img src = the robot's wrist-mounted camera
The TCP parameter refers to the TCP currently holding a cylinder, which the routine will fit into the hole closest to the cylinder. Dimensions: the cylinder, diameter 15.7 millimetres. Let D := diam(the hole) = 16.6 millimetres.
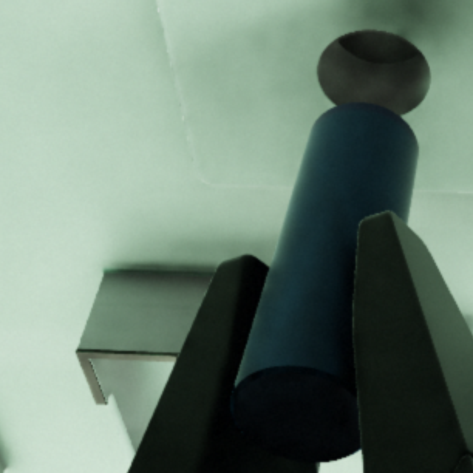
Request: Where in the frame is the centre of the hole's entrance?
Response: [373, 76]
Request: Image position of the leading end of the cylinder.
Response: [363, 146]
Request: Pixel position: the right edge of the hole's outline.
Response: [430, 85]
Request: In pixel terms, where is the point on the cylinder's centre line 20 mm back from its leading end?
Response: [342, 239]
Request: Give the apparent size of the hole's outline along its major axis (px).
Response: 113
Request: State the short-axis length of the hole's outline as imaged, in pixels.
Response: 87
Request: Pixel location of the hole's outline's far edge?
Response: [367, 118]
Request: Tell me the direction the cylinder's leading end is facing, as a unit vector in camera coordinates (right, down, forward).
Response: [0.12, -0.62, 0.78]
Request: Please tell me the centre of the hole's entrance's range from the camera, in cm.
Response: 16.4 cm
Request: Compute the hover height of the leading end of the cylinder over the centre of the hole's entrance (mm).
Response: 13.4
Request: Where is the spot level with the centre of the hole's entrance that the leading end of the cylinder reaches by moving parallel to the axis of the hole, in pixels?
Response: [372, 86]
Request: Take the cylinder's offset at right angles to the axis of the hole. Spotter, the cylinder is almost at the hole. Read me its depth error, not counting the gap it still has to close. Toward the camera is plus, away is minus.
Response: -1.8 mm
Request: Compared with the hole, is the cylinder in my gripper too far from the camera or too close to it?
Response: It's too far from the camera.
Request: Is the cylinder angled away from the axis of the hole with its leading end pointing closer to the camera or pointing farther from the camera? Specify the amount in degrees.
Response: 5.6 deg farther
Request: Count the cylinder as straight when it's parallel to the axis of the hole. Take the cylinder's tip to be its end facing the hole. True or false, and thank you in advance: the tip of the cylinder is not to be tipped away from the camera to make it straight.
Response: True
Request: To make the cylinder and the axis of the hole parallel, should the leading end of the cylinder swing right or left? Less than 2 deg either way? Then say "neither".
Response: Left
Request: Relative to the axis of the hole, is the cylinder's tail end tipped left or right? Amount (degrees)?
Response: 2.7 deg left
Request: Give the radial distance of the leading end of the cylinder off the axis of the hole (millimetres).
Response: 1.9
